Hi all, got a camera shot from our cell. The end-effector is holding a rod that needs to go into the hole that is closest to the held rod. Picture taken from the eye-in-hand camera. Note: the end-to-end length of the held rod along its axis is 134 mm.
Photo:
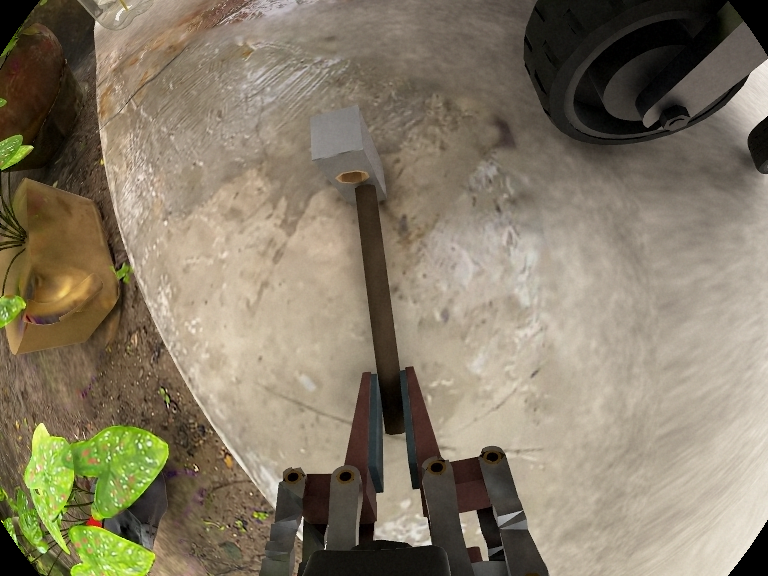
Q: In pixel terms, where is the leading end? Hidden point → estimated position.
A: (365, 188)
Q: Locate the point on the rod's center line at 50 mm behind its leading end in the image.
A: (376, 276)
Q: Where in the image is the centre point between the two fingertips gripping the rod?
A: (390, 388)
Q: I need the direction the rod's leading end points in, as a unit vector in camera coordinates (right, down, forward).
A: [-0.13, -0.99, 0.09]
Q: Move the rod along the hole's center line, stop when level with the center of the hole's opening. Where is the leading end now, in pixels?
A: (364, 183)
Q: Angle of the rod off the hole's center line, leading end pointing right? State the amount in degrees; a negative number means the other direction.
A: 0
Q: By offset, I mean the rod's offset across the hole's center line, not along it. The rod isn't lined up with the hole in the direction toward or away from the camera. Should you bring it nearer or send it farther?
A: Nearer
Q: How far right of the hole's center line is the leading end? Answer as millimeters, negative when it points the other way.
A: 6.2
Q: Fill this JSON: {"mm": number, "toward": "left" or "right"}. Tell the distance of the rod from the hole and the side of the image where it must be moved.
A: {"mm": 6.2, "toward": "left"}
